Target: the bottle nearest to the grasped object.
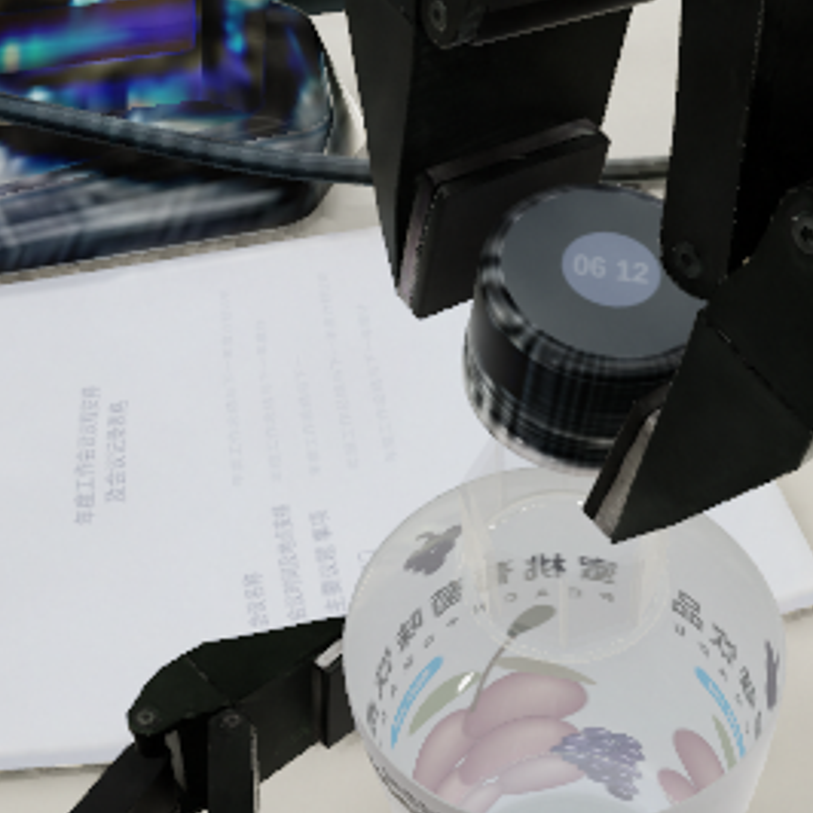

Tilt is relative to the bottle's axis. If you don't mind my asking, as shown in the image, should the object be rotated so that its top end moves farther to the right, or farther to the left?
Its top end should move 6° farther to the left.
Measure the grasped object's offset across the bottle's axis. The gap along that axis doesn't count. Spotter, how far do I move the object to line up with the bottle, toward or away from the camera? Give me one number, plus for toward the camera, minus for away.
+14.2 mm
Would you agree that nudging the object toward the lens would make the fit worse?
No
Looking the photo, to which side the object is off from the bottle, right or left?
Right
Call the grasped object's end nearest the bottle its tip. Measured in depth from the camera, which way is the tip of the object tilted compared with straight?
Away from the camera
